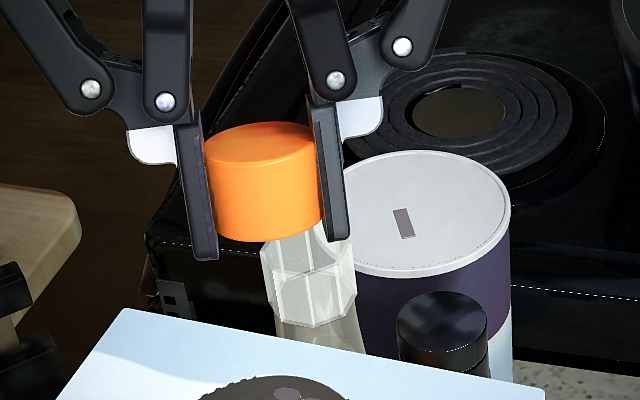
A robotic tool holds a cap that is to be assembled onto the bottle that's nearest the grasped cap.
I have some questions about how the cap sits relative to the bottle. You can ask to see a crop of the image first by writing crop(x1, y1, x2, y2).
crop(130, 100, 400, 370)
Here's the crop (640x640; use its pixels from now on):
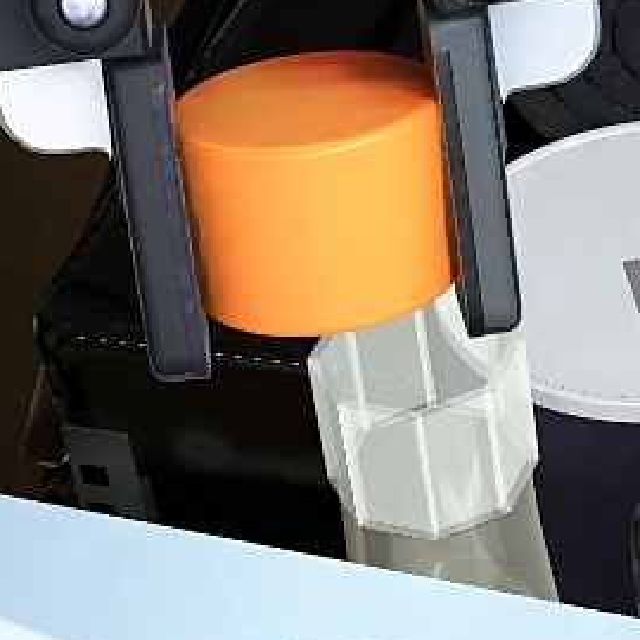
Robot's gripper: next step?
Tilt the cap's top 13° toward the camera, pivoting on its leading end. Shift the cap 8.5 mm right and 1.8 mm away from the camera. Then slide it straight on.
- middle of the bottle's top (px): (415, 349)
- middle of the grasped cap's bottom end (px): (329, 281)
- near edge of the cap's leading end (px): (338, 337)
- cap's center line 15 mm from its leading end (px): (313, 160)
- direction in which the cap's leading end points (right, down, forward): [0.11, 0.91, 0.39]
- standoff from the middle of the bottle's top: 13.2 mm
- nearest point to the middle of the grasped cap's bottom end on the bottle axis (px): (401, 260)
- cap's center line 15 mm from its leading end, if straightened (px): (311, 175)
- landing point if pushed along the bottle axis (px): (345, 370)
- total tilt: 13°
